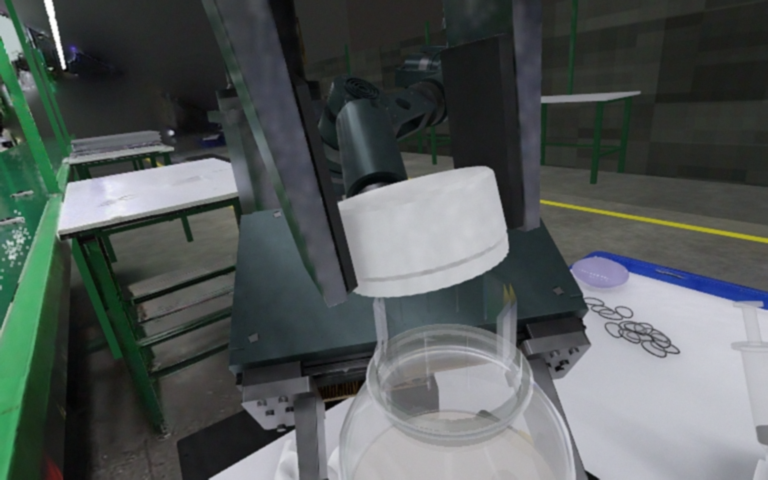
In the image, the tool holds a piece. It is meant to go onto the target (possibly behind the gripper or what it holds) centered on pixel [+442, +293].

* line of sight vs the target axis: 61 deg
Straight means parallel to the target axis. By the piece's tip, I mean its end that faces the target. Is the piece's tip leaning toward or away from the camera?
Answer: It's leaning toward the camera.
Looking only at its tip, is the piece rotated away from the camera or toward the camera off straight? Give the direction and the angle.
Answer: Toward the camera, 7°
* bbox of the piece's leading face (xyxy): [348, 236, 509, 297]
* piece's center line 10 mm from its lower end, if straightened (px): (423, 222)
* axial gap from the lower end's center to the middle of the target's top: 6.8 mm
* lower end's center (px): (426, 262)
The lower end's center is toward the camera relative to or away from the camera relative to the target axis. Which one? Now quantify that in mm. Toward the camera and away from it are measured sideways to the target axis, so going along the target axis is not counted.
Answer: 2.8 mm away
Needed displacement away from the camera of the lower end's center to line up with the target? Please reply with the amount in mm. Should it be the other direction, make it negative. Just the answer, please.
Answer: -2.8
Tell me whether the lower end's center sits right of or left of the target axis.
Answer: left
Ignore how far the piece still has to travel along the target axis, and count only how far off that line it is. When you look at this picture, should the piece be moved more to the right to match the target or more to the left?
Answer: right
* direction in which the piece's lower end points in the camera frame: [0.26, 0.94, 0.21]
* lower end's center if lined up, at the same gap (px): (441, 267)
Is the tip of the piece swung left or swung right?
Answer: It's swung right.
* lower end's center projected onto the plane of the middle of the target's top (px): (427, 288)
